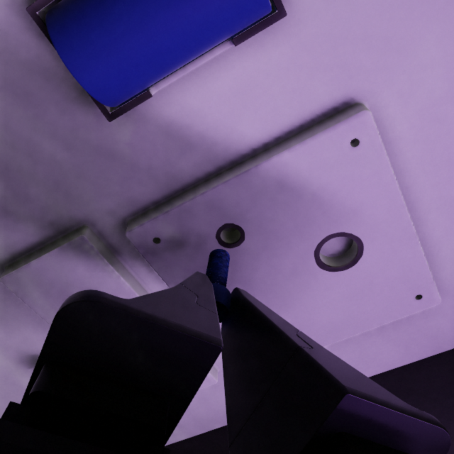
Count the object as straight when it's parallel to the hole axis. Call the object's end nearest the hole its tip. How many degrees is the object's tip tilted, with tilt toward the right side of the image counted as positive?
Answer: 6°
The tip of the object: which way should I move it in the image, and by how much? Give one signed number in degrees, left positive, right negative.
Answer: 6°
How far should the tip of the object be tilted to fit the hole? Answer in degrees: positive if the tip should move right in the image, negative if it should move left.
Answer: -6°
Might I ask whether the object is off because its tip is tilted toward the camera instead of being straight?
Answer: Yes
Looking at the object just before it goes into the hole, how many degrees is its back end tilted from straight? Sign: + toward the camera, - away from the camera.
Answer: -6°
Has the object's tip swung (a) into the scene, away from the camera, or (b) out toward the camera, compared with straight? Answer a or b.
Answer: b
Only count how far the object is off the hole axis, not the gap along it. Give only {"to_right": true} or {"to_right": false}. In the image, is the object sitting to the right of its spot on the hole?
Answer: {"to_right": false}
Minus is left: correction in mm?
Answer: 5 mm
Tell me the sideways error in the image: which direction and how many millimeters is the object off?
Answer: Left, 5 mm
